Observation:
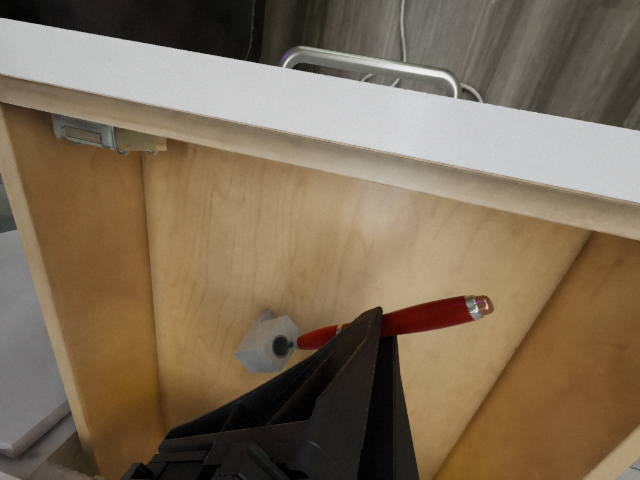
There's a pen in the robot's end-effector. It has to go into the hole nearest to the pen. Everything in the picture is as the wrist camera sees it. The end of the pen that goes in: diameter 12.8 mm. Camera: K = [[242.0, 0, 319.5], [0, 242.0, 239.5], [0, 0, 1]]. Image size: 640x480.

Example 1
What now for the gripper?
Move the pen 4 mm nearer to the camera. Then guide it straight in.
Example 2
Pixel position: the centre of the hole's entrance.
x=280, y=346
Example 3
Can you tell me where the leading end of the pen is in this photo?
x=288, y=345
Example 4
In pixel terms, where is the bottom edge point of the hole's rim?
x=281, y=356
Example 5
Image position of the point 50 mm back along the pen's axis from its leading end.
x=339, y=335
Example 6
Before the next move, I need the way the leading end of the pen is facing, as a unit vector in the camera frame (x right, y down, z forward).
[-0.71, 0.38, 0.59]
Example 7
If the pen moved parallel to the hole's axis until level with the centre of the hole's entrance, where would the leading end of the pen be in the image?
x=285, y=345
